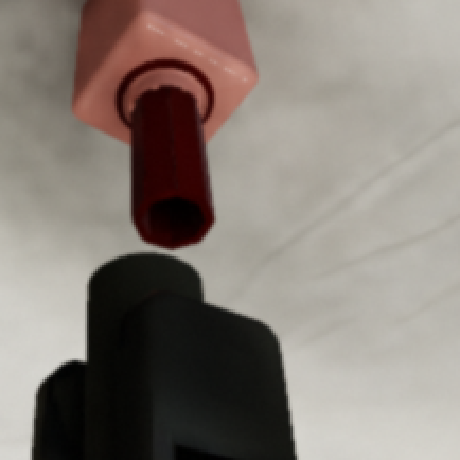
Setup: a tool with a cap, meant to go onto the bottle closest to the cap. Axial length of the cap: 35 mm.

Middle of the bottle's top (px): (173, 220)
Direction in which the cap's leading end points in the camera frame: [-0.03, -0.66, 0.75]
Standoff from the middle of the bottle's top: 10 mm
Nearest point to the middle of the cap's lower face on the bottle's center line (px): (177, 267)
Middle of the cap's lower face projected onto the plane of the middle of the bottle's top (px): (143, 240)
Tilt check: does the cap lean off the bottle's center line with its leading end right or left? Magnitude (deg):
Left, 0.2°
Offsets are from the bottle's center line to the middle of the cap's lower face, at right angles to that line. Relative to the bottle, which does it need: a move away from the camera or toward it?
toward
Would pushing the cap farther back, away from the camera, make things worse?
Yes
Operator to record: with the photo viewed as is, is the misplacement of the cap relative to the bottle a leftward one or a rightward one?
Leftward
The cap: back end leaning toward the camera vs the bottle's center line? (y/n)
No
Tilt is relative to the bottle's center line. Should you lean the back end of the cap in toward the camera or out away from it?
toward
